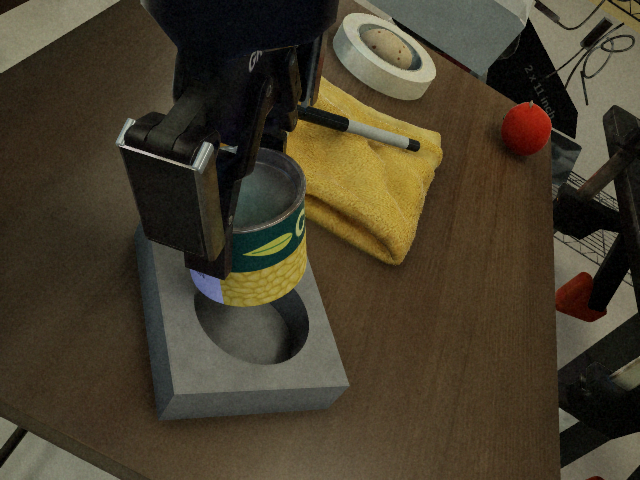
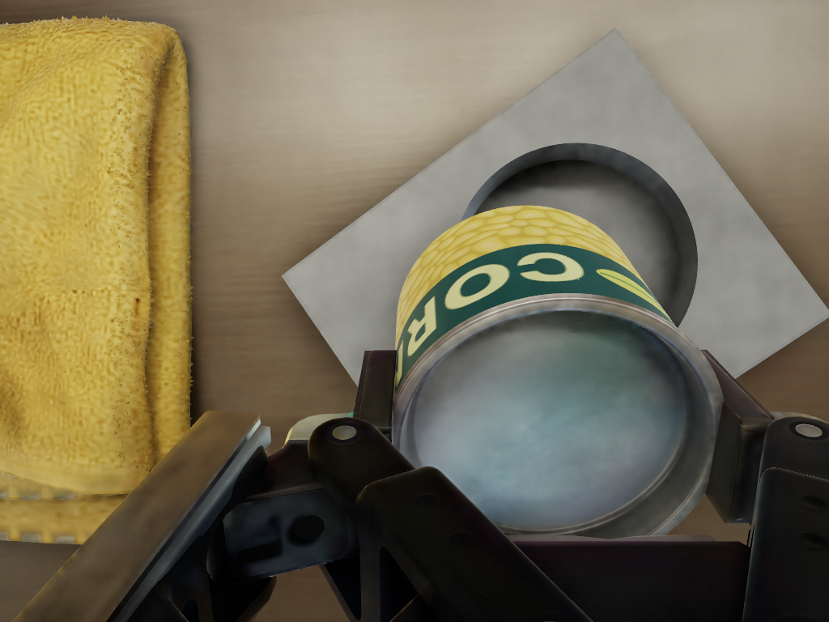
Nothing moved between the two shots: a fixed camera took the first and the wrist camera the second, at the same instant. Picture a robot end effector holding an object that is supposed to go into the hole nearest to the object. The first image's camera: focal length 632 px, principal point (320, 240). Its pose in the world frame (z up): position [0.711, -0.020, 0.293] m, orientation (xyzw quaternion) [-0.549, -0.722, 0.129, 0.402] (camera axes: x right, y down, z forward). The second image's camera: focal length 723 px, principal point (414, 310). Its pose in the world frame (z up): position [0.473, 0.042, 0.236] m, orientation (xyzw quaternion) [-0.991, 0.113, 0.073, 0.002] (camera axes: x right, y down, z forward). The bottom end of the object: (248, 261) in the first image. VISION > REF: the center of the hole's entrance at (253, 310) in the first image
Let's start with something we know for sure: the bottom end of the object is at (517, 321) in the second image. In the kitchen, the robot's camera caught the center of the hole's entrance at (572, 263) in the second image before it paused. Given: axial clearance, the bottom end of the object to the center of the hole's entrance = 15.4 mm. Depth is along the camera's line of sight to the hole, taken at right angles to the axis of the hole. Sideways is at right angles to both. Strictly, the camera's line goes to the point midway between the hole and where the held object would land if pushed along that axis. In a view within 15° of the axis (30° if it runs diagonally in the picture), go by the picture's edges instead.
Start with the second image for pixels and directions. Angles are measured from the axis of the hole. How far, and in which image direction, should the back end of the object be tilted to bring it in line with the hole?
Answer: 7° to the left

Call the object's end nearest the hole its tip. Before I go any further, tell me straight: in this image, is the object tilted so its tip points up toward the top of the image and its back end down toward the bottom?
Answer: Yes

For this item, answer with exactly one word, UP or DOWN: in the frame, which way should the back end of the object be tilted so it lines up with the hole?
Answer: UP

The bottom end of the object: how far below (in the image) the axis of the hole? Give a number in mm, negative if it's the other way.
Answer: 16

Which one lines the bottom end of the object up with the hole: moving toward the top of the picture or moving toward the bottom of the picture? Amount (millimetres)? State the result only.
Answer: 16 mm up

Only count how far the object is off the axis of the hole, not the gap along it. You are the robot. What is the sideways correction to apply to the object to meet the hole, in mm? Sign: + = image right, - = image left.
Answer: +15 mm

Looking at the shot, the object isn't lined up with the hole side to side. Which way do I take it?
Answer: Right
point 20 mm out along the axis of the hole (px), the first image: (267, 289)
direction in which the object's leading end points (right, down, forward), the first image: [0.01, 0.70, 0.71]
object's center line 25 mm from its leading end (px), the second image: (531, 369)
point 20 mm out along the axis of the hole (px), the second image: (577, 259)
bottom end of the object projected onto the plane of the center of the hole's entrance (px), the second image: (518, 319)
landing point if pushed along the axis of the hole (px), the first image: (238, 278)
